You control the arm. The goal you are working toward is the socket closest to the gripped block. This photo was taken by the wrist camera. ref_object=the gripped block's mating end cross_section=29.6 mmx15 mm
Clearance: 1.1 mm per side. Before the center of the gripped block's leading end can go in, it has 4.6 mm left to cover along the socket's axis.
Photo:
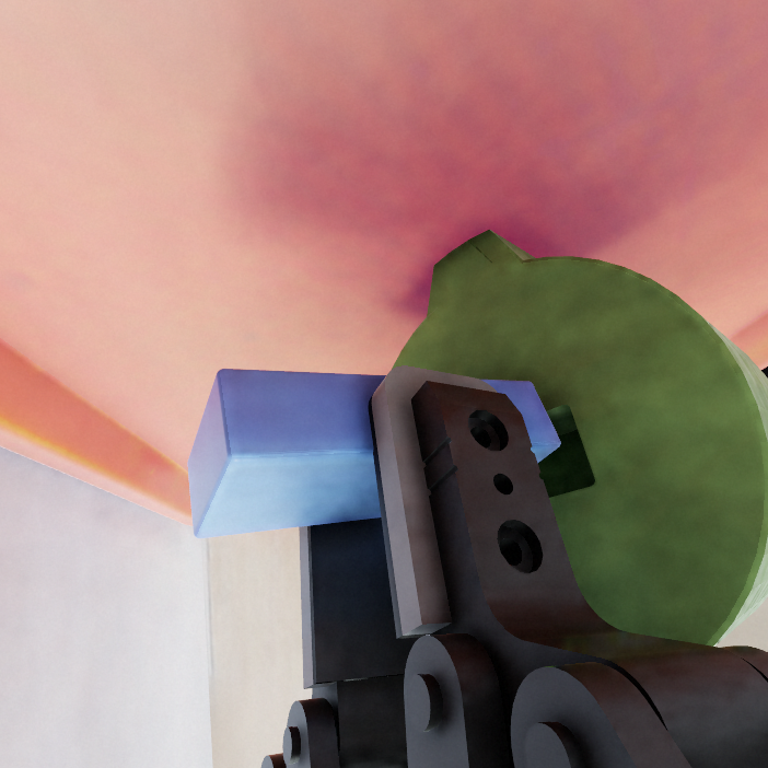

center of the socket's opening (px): (516, 464)
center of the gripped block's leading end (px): (506, 446)
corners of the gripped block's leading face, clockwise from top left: (460, 447), (534, 378), (566, 444), (481, 507)
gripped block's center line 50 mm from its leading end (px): (274, 457)
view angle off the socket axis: 30.5°
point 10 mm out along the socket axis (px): (491, 462)
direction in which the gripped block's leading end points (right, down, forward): [0.86, 0.04, 0.52]
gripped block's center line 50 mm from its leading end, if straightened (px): (321, 429)
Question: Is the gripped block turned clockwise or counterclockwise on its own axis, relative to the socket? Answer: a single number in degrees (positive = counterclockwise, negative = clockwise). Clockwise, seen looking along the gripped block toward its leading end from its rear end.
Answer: +11.0
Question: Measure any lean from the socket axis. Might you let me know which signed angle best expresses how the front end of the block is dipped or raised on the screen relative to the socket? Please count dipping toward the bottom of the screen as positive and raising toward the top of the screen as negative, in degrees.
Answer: -5.6°
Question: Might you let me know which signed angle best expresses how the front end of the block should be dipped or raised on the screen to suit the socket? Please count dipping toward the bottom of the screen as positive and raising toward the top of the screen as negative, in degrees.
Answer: +5.6°
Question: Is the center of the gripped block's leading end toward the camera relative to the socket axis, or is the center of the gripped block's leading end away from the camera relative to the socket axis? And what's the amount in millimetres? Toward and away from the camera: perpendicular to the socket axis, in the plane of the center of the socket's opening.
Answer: toward, 0.2 mm
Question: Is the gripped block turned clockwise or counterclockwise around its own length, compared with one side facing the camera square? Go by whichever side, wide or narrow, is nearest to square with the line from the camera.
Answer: counterclockwise
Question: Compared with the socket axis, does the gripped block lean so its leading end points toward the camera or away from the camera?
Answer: toward
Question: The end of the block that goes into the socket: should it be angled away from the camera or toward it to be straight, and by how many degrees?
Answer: Away from the camera, 16.9°
